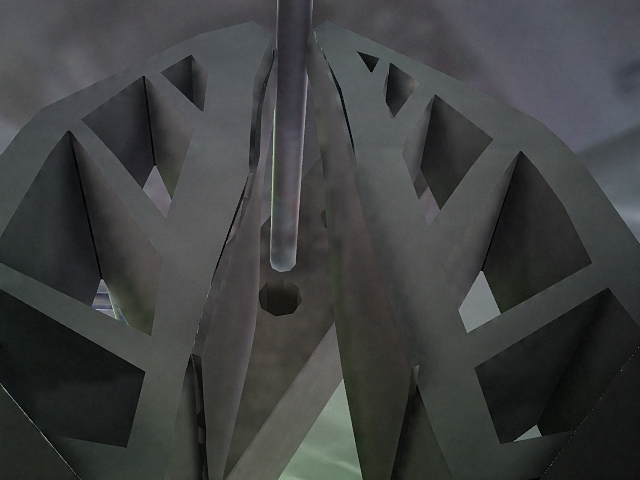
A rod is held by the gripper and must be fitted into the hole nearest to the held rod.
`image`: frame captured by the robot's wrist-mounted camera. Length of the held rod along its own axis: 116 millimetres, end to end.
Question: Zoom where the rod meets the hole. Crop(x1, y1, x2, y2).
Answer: crop(190, 110, 400, 320)
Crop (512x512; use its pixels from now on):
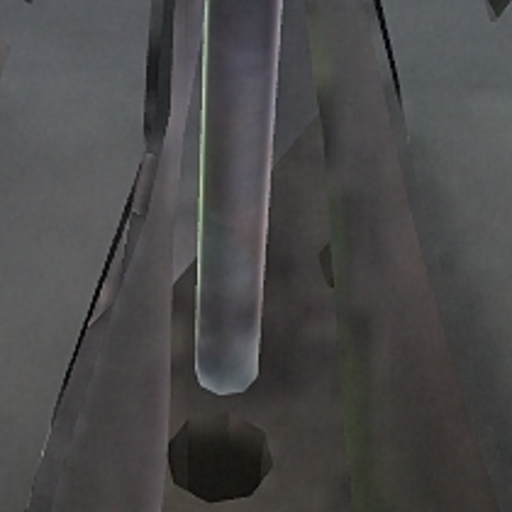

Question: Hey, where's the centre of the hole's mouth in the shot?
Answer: [219, 456]

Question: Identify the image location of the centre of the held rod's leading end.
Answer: [226, 371]

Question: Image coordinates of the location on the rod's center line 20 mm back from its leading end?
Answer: [235, 175]

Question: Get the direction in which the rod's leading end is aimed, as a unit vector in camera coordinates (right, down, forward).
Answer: [-0.07, 0.69, 0.72]

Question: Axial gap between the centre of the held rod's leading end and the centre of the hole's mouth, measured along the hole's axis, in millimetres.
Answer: 1.3 mm

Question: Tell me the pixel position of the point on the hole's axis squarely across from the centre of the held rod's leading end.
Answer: [219, 447]

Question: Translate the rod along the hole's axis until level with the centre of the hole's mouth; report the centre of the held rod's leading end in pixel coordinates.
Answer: [225, 381]

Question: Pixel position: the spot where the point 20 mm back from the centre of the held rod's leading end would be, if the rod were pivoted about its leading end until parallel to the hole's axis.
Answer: [234, 200]

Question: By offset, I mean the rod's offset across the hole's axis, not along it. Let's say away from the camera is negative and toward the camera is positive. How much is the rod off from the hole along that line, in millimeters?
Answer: -6.8 mm

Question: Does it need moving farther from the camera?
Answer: No.

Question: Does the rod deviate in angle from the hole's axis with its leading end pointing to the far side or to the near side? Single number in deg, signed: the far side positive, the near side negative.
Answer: -6.6

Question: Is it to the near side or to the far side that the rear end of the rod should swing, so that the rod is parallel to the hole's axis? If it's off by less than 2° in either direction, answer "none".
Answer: near side
